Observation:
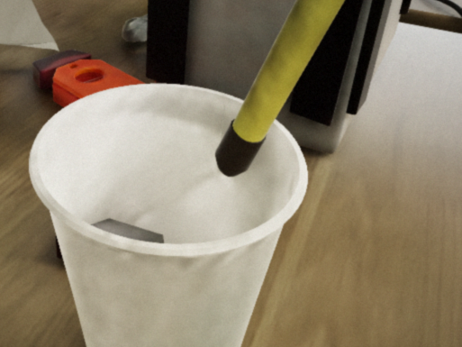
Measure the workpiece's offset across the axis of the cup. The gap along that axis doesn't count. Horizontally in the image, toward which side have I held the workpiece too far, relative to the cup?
The right.
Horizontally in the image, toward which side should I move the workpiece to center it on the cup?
The left.
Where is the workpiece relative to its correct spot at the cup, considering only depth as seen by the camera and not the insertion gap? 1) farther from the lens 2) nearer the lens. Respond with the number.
2
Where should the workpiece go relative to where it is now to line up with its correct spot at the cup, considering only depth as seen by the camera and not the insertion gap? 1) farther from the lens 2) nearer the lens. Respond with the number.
1
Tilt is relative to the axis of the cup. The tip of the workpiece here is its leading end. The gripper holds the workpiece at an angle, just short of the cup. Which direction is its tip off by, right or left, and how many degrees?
Left, 18 degrees
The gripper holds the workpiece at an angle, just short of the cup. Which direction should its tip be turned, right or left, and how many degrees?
Right, 18 degrees
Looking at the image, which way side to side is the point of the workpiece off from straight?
Left
